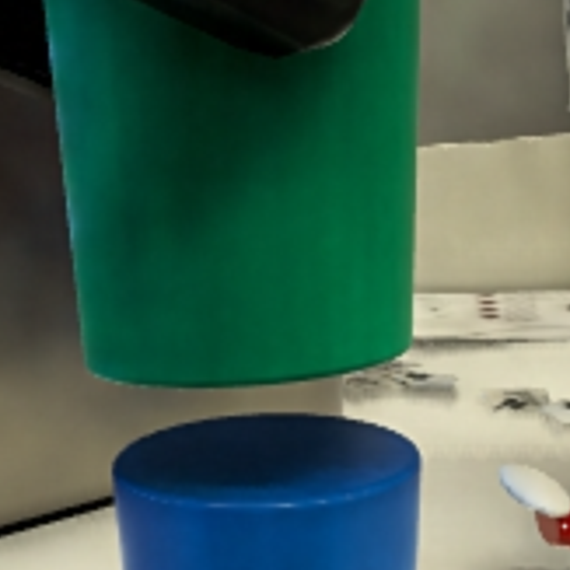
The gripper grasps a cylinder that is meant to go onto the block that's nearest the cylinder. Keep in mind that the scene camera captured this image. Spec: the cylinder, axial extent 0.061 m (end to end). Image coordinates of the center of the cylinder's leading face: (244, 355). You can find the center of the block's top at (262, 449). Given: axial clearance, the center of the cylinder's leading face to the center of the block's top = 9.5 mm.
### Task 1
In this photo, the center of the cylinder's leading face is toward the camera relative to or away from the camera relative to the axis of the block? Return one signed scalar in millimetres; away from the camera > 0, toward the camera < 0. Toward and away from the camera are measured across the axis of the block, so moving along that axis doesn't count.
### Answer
-1.0

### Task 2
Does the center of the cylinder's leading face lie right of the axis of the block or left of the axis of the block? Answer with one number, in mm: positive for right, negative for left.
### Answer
-1.4

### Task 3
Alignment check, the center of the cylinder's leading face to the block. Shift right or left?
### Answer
Right

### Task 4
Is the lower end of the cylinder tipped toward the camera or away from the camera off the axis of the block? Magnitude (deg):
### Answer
0 deg
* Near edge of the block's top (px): (265, 503)
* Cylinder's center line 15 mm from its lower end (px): (236, 181)
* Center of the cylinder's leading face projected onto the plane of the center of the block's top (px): (248, 453)
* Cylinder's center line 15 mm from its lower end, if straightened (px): (238, 181)
